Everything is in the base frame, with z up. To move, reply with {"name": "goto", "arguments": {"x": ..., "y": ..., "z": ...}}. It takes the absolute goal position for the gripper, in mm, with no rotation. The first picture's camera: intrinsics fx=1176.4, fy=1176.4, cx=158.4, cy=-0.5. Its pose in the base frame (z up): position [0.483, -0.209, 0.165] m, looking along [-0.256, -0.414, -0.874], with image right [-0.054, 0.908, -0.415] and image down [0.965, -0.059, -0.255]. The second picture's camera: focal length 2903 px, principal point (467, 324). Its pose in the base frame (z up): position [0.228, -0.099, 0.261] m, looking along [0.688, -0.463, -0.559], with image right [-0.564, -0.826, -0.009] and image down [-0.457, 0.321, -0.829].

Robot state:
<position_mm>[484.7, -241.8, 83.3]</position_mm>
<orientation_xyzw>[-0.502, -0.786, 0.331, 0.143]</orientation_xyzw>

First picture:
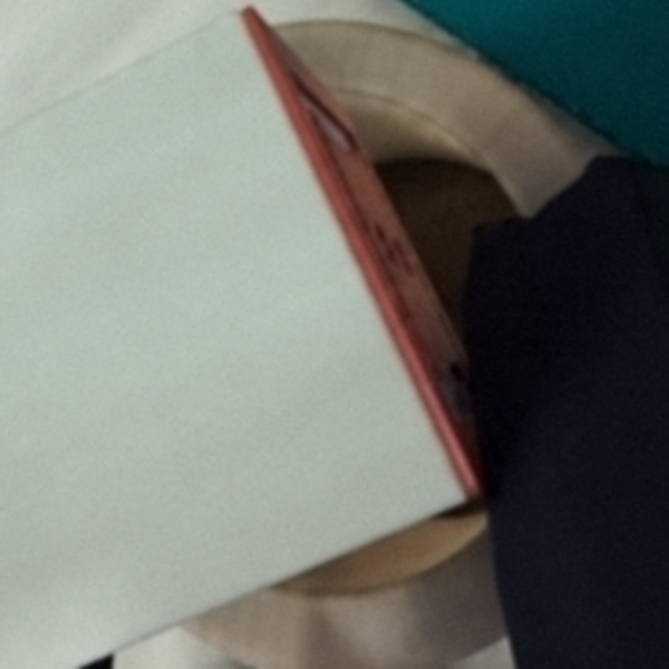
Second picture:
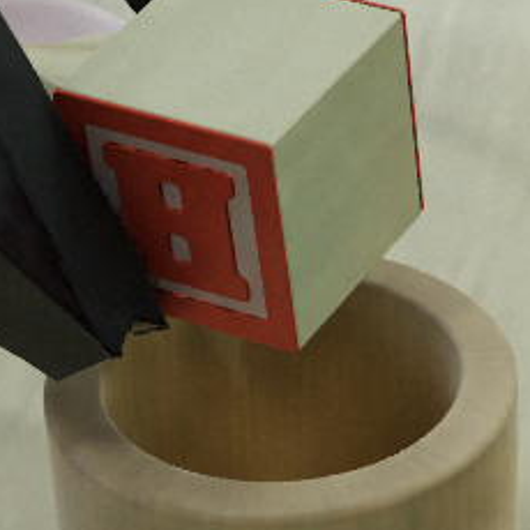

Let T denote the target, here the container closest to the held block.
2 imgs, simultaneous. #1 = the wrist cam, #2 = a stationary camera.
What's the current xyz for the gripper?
[484.7, -241.8, 83.3]
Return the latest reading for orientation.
[-0.502, -0.786, 0.331, 0.143]
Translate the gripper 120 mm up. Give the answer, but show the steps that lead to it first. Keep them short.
Now at [484.7, -241.8, 83.3]
Move by [0.0, 0.0, 120.0]
x: 484.7 + 0.0 = 484.7
y: -241.8 + 0.0 = -241.8
z: 83.3 + 120.0 = 203.3
Answer: {"name": "goto", "arguments": {"x": 484.7, "y": -241.8, "z": 203.3}}
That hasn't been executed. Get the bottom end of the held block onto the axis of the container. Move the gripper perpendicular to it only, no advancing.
{"name": "goto", "arguments": {"x": 482.7, "y": -242.8, "z": 83.3}}
